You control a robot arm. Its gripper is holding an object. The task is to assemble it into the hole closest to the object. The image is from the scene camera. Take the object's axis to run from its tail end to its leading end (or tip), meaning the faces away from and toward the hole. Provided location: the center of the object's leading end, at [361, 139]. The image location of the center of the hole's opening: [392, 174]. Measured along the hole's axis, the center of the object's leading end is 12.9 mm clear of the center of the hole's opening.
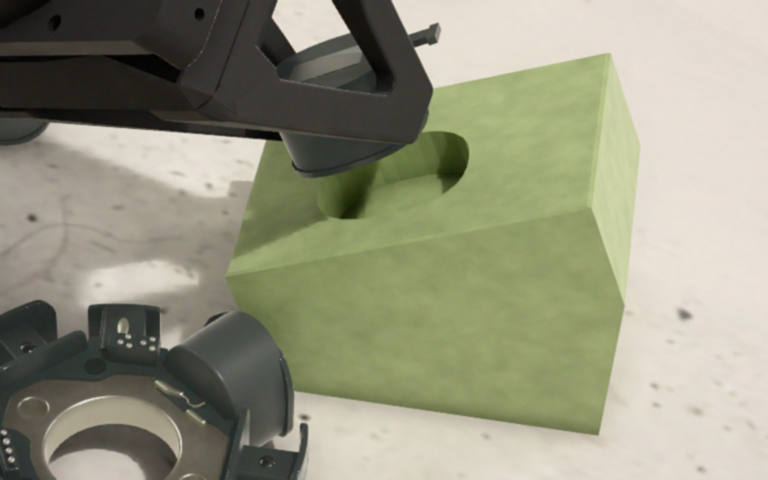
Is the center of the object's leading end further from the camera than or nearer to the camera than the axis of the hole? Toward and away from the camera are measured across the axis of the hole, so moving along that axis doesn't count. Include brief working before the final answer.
Leading end at [361, 139], hole at [392, 174]
Gap along the axis ≈ 12.9 mm
Pushed straight in, it lands at [379, 185]
Its miss has a component of 4.8 px nearer to the camera
Scale that way ≈ 2.22 px/mm
Offset = 4.8 / 2.22 = 2.2 mm
=> Nearer
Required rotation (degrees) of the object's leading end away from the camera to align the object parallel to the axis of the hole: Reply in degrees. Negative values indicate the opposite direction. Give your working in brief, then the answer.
If it were straight, the object would be seen about 60° from end-on
It's seen about 67° from end-on
Its tail end leans 67 - 60 = 7° further from the camera, so its leading end points nearer to the camera
=> 7
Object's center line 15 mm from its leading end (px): [335, 84]
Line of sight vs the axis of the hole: 59°
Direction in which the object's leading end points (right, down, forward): [0.39, 0.82, 0.43]
